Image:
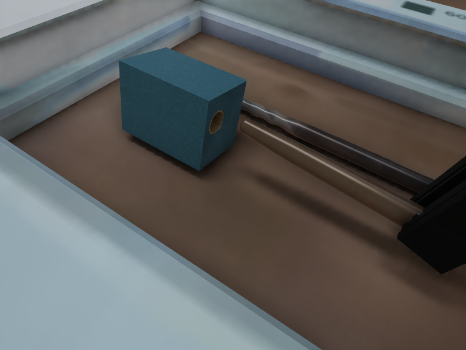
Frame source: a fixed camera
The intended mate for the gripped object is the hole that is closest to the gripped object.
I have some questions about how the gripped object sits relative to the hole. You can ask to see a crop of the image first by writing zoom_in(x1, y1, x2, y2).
zoom_in(190, 30, 340, 180)
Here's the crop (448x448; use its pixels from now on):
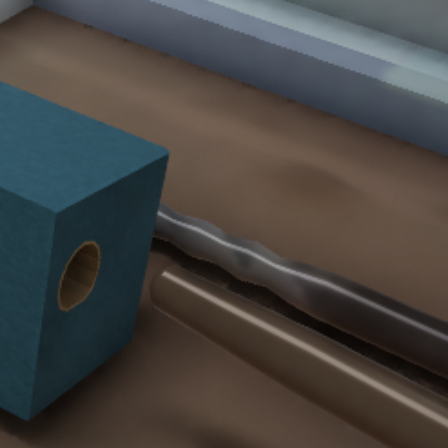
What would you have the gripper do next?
Swing the gripped object's tail end 4 degrees toward the top of the picture and 3 degrees to the near side, pivoting on its leading end. Shift the gripped object 3 mm toward the bottom of the picture. Then push it straight in.
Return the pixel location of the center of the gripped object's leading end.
[154, 280]
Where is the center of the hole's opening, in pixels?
[80, 276]
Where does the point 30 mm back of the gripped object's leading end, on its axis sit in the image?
[370, 398]
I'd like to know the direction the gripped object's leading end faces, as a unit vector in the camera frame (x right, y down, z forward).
[-0.83, -0.50, 0.26]
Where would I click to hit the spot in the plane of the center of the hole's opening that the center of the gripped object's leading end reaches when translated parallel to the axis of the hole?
[91, 251]
